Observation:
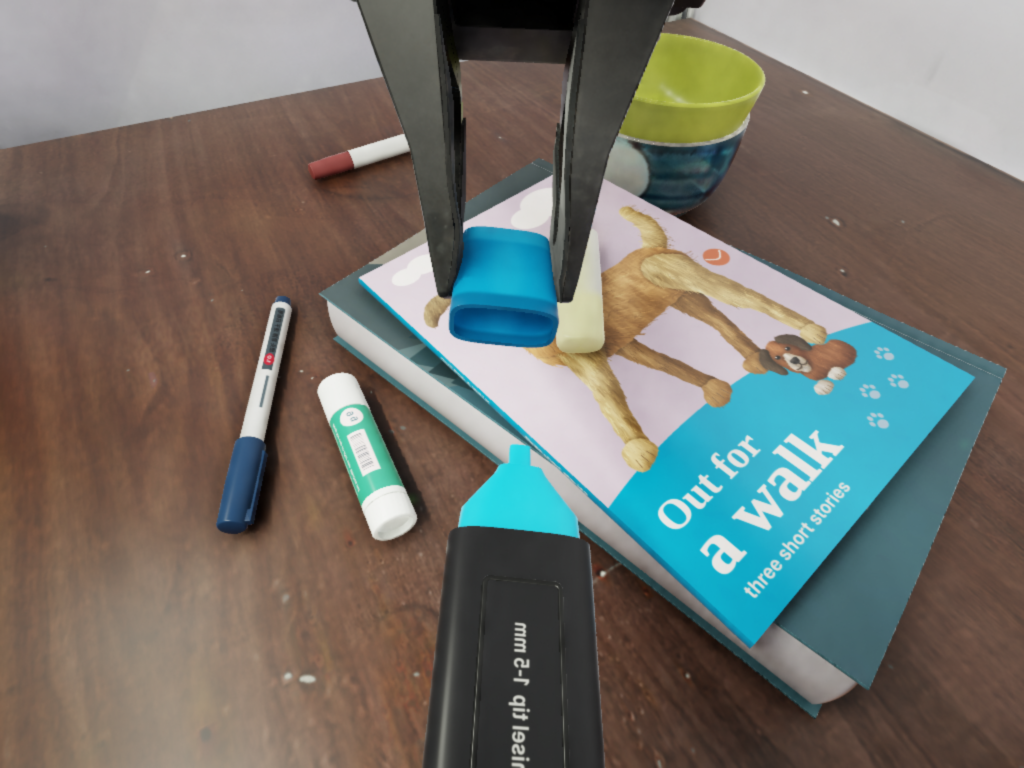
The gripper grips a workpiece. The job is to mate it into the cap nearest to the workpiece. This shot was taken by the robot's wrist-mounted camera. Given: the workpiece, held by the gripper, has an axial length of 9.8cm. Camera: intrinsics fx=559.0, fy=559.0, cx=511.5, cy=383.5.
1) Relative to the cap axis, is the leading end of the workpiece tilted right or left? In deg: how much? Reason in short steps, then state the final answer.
Leading end at (519, 445)
50 mm back along its center line: (514, 687)
If it were straight, that would be at (520, 697)
The difference has a component of 6.4 px left
At about 6.07 px/mm, that's 6.4 / 6.07 = 1.1 mm
Its back end leans asin(1.1 / 50) = 1° that way, so its leading end points right
Answer: right, 1°
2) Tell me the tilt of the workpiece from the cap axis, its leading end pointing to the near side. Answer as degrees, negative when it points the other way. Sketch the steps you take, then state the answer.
If it were straight, the workpiece would be seen about 58° from end-on
It's seen about 51° from end-on
Its back end leans 58 - 51 = 7° to the near side, so its leading end points to the far side
Answer: -7
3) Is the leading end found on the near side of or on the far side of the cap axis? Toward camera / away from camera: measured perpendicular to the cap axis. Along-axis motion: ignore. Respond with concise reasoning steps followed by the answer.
Leading end at (519, 445), cap at (503, 326)
Gap along the axis ≈ 29.4 mm
Pushed straight in, it lands at (519, 348)
Its miss has a component of 21.0 px to the far side
Scale that way ≈ 2.74 px/mm
Offset = 21.0 / 2.74 = 7.7 mm
Answer: far side
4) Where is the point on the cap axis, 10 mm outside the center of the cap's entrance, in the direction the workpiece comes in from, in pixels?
(502, 357)
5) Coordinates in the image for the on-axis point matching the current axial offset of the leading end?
(501, 425)
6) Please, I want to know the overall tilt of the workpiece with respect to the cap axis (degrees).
7°
